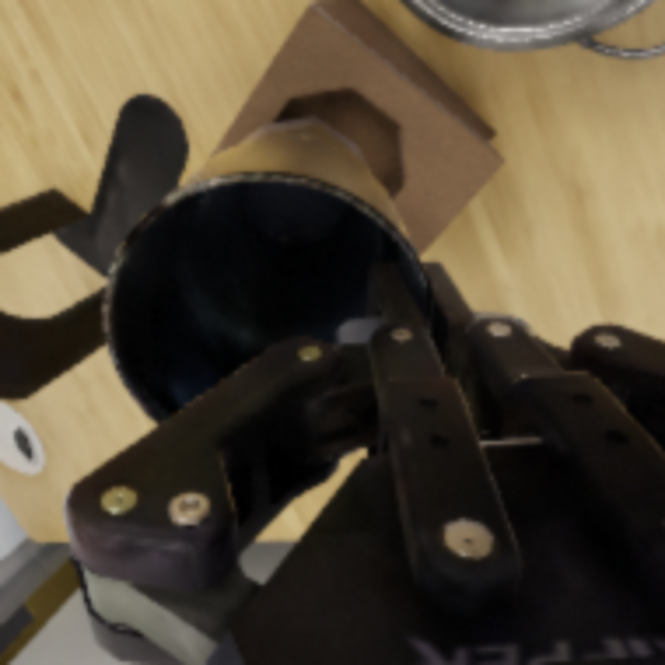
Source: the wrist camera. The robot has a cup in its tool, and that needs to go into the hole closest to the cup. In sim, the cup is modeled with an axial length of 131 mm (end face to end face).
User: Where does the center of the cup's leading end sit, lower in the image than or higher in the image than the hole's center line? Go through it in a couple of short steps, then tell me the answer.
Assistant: Leading end at (299, 184), hole at (330, 166)
Gap along the axis ≈ 4.1 mm
Pushed straight in, it lands at (299, 181)
Its miss has a component of 15.4 px toward the bottom of the picture
Scale that way ≈ 2.44 px/mm
Offset = 15.4 / 2.44 = 6.3 mm
So: Lower
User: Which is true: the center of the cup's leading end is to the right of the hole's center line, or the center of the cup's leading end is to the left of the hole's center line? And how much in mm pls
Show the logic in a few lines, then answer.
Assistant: Leading end at (299, 184), hole at (330, 166)
Gap along the axis ≈ 4.1 mm
Pushed straight in, it lands at (299, 181)
Its miss has a component of 29.9 px to the left
Scale that way ≈ 2.46 px/mm
Offset = 29.9 / 2.46 = 12.2 mm
So: Left, 12.2 mm
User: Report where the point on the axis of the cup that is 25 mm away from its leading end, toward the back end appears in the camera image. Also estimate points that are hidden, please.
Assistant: (295, 202)
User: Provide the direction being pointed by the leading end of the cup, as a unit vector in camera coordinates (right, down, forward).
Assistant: [0.10, -0.48, 0.87]
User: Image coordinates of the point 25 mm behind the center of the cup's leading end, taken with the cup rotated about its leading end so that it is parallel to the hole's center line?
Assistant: (296, 202)
